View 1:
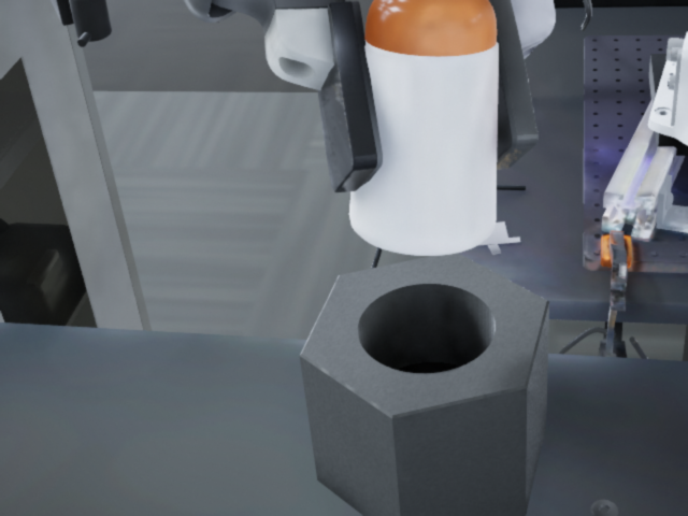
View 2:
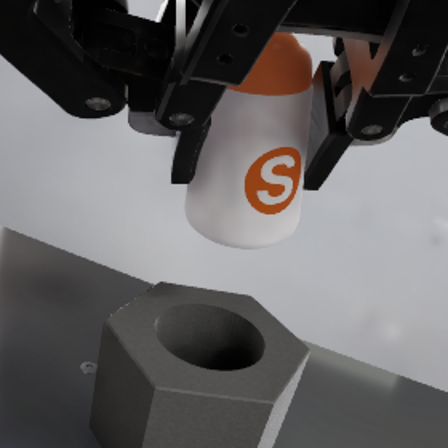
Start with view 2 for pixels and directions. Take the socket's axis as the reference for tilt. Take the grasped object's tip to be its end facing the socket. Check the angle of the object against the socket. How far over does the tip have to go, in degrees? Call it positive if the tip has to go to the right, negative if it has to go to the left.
-6°
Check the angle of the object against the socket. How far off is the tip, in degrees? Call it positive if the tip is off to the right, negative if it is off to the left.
+6°
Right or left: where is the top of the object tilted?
left
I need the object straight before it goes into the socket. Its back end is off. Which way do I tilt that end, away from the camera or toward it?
Away from the camera.
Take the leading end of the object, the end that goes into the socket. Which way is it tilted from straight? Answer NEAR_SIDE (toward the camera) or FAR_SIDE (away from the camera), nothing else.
FAR_SIDE
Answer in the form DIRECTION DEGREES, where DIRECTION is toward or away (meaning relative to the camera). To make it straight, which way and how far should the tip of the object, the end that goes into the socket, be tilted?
toward 12
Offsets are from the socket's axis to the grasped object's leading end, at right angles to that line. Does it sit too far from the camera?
Yes.
